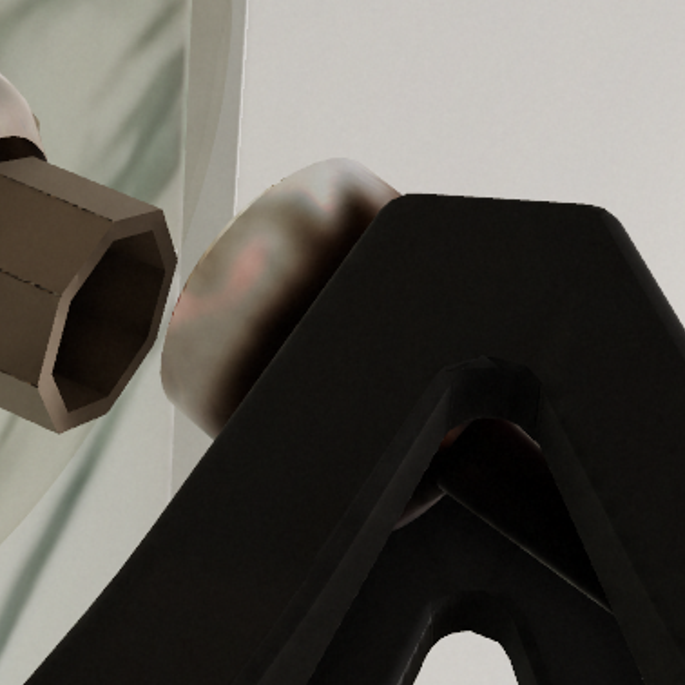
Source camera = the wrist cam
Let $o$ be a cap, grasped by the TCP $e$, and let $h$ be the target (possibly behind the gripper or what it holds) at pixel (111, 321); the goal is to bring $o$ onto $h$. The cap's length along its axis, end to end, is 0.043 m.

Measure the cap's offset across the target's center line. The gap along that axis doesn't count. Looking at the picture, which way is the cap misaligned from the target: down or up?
Up
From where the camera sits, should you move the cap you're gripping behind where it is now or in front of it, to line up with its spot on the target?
In front
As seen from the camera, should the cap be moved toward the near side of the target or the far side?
near
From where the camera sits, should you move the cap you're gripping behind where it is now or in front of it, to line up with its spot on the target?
In front
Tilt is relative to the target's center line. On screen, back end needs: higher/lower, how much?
Higher, 15°
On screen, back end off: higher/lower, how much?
Lower, 15°
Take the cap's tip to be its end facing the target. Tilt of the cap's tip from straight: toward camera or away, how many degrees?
Away, 5°
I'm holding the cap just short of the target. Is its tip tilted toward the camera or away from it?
Away from the camera.
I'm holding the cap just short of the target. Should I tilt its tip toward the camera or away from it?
Toward the camera.
